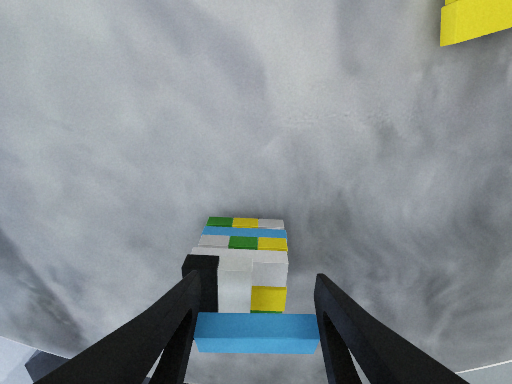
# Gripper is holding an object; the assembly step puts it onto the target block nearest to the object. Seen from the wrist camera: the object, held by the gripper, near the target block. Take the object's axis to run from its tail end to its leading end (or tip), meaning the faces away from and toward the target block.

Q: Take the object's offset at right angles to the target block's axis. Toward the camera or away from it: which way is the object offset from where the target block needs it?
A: Toward

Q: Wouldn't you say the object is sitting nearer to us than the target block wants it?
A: Yes

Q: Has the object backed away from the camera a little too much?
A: No

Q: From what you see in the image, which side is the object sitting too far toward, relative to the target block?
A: The left

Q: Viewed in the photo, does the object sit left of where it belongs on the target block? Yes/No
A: Yes

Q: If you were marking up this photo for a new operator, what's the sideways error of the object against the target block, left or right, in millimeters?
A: Left, 6 mm

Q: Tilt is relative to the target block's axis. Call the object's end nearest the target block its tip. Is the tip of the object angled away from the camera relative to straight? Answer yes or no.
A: no

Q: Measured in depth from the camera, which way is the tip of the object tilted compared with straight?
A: Toward the camera
